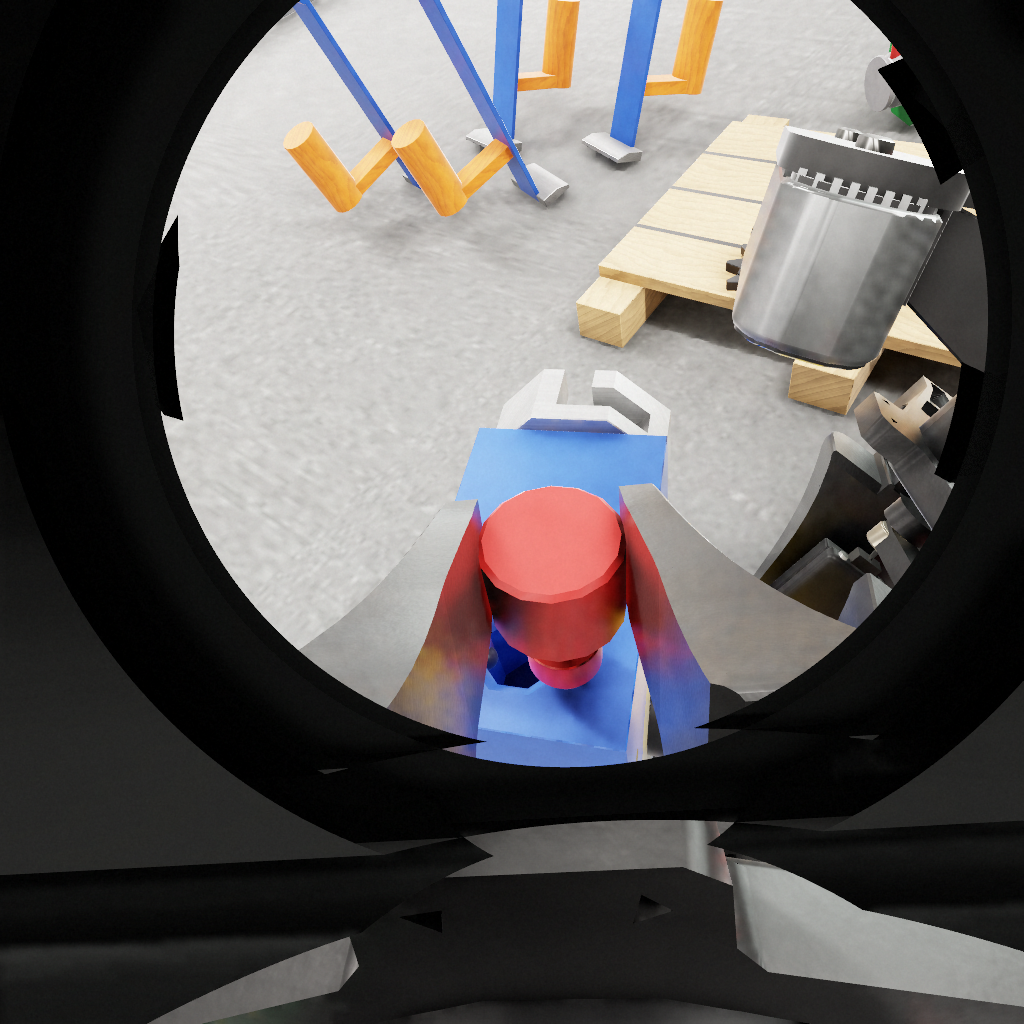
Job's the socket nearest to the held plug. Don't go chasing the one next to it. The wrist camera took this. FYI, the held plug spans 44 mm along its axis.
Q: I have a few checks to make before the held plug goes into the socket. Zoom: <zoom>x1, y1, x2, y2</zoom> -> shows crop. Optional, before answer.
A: <zoom>410, 510, 720, 820</zoom>
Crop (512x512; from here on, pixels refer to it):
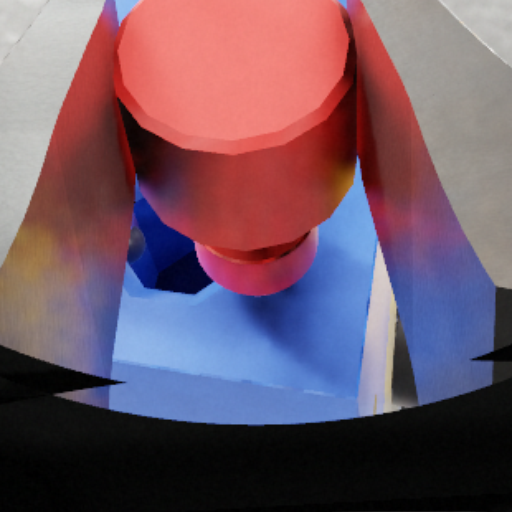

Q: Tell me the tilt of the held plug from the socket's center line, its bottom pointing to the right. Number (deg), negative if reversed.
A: -4

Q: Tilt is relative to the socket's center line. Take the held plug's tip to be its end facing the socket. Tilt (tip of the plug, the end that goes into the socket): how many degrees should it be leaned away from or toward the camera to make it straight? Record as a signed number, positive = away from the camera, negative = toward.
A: 2°

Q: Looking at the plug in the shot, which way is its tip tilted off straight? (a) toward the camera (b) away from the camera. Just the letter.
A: a

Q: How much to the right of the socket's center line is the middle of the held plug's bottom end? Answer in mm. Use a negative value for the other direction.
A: 8.9

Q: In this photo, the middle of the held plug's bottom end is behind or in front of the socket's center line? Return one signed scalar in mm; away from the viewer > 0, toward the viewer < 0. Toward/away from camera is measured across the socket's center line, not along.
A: -8.7

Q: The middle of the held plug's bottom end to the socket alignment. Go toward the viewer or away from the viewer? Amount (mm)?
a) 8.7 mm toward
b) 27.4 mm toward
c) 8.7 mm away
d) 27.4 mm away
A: c

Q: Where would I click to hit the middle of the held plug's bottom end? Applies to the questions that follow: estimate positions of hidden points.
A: [258, 254]

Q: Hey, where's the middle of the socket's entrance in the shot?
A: [180, 227]

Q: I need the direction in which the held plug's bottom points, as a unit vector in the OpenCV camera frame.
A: [0.12, 0.66, 0.74]

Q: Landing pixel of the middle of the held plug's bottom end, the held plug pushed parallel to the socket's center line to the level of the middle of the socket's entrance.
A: [260, 262]

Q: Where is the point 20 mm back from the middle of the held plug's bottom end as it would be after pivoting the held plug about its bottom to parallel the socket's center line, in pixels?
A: [238, 180]
